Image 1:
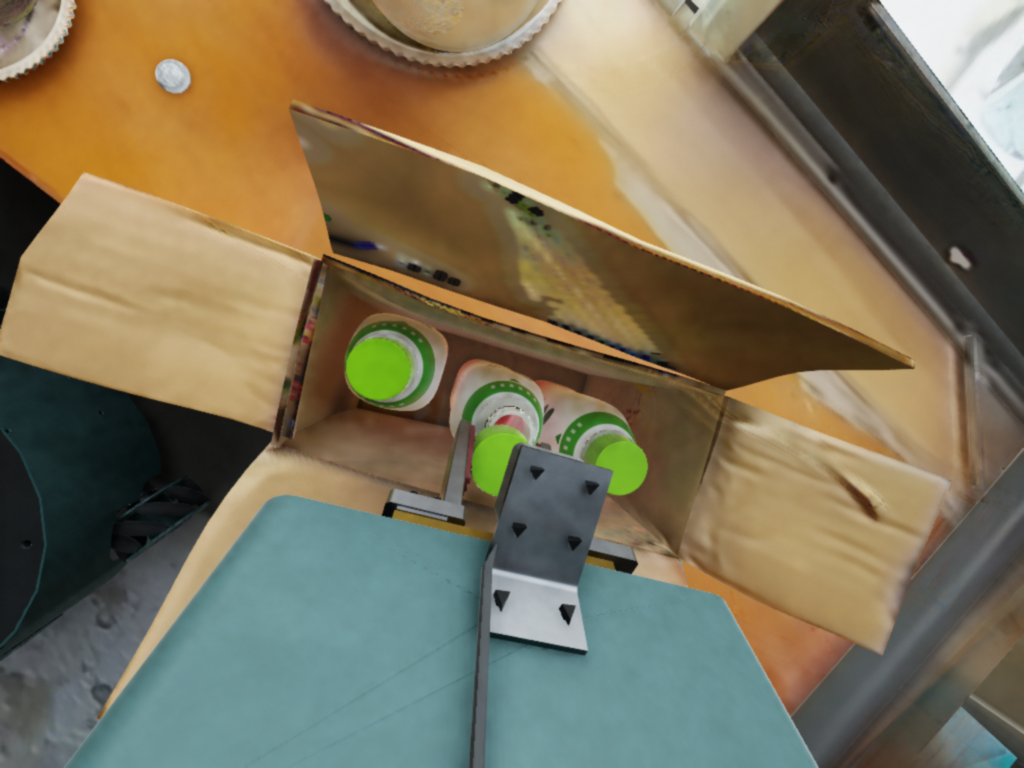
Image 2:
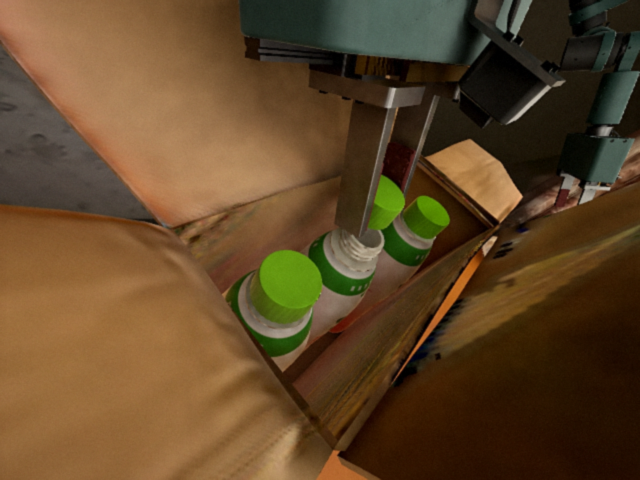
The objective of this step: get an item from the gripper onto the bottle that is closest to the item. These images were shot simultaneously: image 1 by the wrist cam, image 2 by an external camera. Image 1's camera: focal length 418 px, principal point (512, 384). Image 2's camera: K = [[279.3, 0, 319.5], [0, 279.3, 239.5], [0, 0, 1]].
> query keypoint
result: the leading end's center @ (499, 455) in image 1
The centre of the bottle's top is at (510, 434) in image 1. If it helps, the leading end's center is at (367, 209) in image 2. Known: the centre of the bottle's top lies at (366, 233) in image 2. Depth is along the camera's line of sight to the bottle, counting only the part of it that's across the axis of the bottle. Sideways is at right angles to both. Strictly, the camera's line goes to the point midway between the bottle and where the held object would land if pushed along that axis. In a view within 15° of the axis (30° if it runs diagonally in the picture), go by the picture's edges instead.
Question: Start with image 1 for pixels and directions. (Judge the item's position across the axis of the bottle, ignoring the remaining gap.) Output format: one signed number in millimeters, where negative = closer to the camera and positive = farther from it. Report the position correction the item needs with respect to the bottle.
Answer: -4
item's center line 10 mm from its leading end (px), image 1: (501, 461)
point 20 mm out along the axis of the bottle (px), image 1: (516, 443)
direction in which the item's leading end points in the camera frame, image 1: [-0.14, -0.10, 0.99]
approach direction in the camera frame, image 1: [-0.14, -0.10, 0.99]
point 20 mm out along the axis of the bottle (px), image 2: (385, 212)
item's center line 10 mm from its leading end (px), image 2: (376, 197)
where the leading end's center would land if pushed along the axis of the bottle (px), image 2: (359, 219)
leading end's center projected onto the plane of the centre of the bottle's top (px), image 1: (497, 450)
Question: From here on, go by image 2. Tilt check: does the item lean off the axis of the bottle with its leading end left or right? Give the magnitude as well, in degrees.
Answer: 0°
